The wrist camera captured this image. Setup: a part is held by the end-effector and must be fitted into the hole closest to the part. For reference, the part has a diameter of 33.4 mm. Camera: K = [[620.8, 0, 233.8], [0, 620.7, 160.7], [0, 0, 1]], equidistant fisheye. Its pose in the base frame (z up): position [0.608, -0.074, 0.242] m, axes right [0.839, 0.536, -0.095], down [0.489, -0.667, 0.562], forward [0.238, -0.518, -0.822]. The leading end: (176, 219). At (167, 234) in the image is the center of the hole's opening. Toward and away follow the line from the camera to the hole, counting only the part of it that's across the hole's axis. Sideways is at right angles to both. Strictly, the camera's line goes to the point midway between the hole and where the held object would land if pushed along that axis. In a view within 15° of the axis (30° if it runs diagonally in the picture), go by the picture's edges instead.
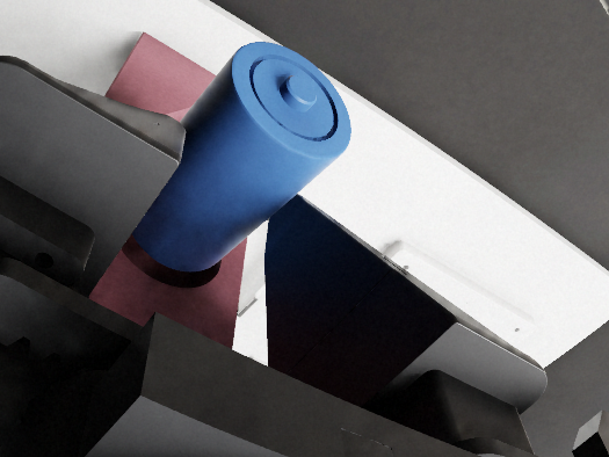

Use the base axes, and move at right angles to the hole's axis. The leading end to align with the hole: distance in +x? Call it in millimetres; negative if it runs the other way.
-0.3
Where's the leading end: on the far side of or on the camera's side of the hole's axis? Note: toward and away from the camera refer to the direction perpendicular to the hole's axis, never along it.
Far side
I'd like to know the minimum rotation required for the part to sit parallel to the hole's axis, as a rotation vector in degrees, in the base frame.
[-11, 0, 1]
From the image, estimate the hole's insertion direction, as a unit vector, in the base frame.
[0.00, -1.00, 0.00]
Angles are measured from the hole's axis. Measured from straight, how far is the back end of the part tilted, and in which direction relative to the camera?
10.1°, toward the camera
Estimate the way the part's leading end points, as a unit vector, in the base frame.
[-0.02, -0.98, -0.19]
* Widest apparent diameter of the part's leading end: 116 px
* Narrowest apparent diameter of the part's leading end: 88 px
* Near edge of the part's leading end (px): (147, 256)
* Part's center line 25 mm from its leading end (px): (221, 173)
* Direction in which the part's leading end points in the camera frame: [-0.52, 0.54, 0.66]
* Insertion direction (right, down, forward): [-0.54, 0.67, 0.52]
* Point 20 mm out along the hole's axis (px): (203, 189)
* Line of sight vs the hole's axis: 49.7°
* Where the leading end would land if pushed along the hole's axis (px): (170, 228)
